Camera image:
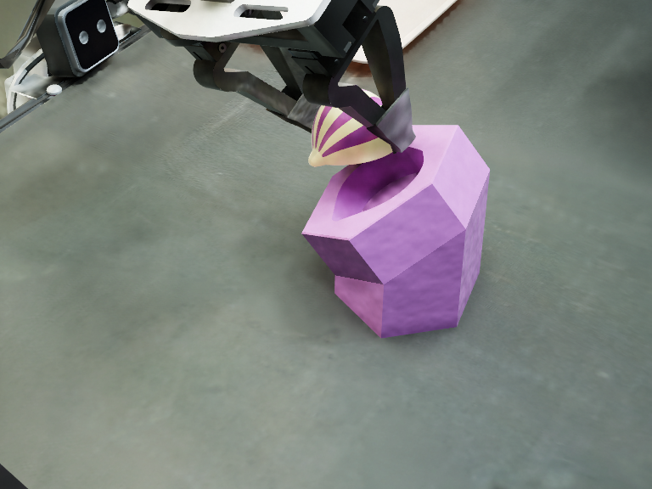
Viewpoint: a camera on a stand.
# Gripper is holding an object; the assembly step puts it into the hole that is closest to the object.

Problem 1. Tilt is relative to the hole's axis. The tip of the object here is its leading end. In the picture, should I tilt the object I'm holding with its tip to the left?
No
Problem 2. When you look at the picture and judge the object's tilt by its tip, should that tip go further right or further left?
The tip should go further right.
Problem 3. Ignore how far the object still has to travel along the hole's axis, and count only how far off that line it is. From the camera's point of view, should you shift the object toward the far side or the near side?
The near side
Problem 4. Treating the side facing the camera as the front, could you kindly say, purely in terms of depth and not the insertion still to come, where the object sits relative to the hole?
Behind it
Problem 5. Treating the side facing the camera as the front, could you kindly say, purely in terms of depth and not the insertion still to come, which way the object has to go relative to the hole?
Toward the front
